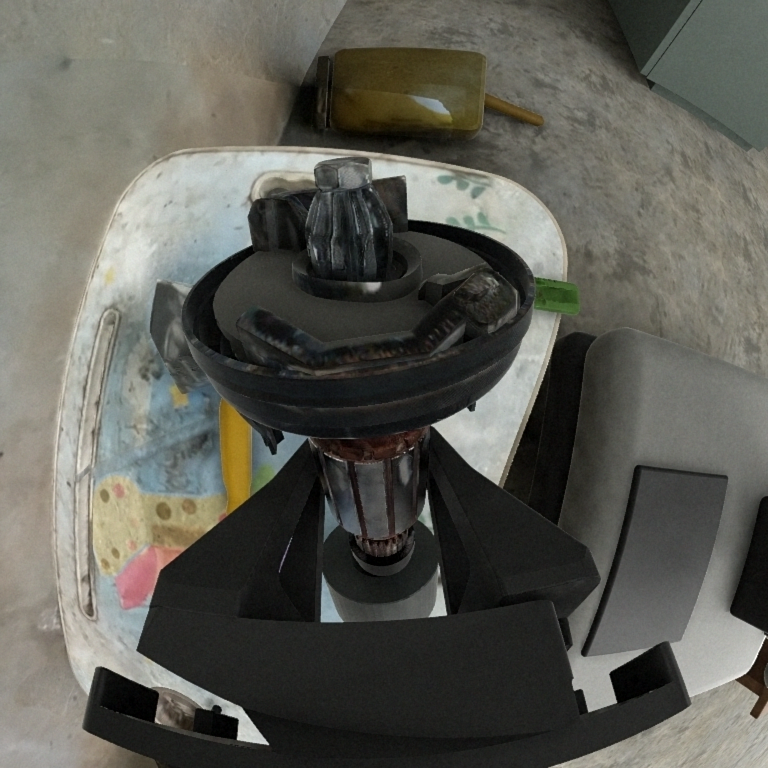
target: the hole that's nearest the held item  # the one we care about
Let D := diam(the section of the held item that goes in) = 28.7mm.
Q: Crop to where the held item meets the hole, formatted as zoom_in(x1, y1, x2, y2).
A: zoom_in(280, 400, 580, 700)
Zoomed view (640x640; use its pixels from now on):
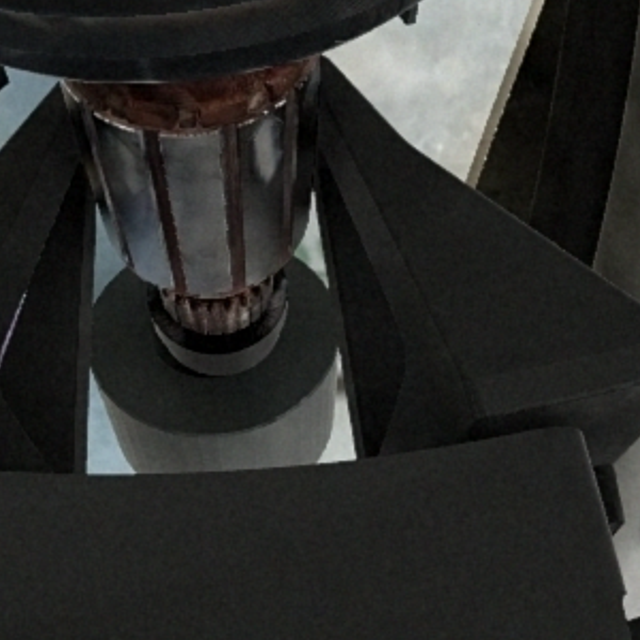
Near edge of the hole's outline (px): (218, 377)
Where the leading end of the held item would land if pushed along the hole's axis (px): (224, 352)
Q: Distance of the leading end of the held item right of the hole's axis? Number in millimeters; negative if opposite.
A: 2.2
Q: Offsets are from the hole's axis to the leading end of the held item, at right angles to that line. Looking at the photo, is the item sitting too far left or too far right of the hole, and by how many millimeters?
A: Too far right, 2.2 mm
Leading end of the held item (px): (220, 322)
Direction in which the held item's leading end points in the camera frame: [0.05, 0.75, 0.65]
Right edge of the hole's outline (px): (273, 318)
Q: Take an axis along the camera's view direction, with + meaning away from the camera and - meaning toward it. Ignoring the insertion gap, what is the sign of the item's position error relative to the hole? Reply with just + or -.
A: -
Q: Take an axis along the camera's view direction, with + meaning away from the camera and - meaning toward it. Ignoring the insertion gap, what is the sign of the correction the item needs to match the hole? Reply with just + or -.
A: +
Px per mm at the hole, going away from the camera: 3.3
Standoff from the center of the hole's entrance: 12.4 mm
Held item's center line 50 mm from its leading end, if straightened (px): (201, 160)
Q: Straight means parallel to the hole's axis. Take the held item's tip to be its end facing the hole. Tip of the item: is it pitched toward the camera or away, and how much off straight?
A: Away, 12°
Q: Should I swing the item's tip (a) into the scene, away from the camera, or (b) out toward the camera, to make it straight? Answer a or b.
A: b
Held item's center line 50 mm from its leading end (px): (207, 206)
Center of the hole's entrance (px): (211, 326)
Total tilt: 12°
